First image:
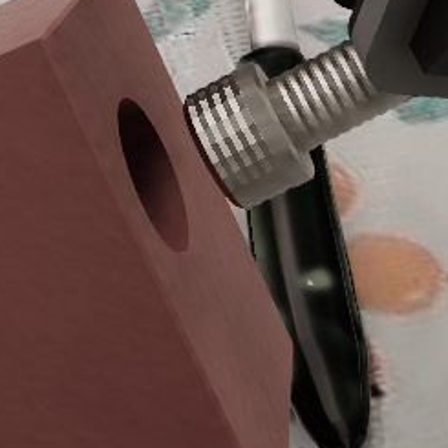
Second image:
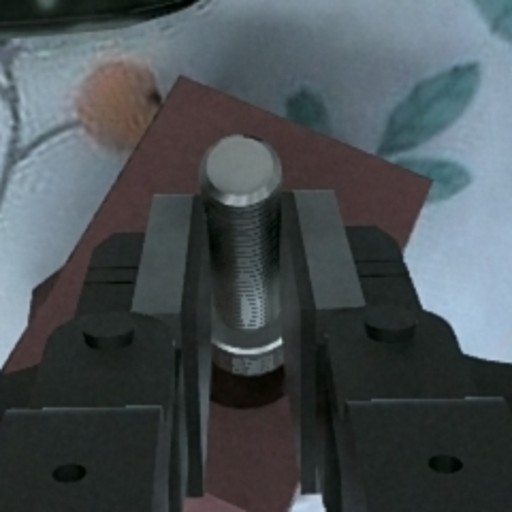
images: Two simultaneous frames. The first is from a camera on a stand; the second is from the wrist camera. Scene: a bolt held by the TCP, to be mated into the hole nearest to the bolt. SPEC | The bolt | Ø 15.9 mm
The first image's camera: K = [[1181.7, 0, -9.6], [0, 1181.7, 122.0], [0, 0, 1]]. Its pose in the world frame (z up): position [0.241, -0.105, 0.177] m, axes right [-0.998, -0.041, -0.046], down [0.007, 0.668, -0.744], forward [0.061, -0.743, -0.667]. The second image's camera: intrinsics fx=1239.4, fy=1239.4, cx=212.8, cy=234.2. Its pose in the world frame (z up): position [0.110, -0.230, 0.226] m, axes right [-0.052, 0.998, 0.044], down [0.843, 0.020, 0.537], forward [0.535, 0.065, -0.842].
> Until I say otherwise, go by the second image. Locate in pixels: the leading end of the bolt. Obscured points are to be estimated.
[249, 327]
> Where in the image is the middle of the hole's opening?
[241, 347]
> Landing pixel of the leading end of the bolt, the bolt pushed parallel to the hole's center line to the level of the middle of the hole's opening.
[244, 348]
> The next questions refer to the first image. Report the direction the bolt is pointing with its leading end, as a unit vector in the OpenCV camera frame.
[-0.83, 0.46, 0.31]
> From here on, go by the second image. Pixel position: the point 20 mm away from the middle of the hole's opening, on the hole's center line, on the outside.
[253, 288]
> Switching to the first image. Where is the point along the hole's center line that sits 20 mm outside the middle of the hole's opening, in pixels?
[306, 118]
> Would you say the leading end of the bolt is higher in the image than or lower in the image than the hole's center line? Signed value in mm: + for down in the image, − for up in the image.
0
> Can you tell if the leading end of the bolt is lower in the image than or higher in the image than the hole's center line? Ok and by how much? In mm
0 mm
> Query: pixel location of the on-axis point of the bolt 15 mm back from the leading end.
[323, 98]
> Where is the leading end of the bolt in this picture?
[211, 155]
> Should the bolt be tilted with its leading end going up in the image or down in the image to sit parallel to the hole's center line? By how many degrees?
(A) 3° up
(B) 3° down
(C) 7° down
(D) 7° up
D
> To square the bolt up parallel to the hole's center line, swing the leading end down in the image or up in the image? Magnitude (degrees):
up, 7°
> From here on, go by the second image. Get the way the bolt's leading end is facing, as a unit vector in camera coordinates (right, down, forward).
[0.05, 0.44, 0.89]
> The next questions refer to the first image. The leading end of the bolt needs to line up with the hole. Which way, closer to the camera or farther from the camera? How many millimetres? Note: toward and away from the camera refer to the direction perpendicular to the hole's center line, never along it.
farther, 1 mm
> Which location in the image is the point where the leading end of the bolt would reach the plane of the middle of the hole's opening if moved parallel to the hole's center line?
[153, 176]
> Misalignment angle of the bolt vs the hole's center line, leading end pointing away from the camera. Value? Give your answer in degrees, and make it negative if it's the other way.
-3
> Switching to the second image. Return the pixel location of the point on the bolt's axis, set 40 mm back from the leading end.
[242, 204]
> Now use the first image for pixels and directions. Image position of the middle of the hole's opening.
[154, 174]
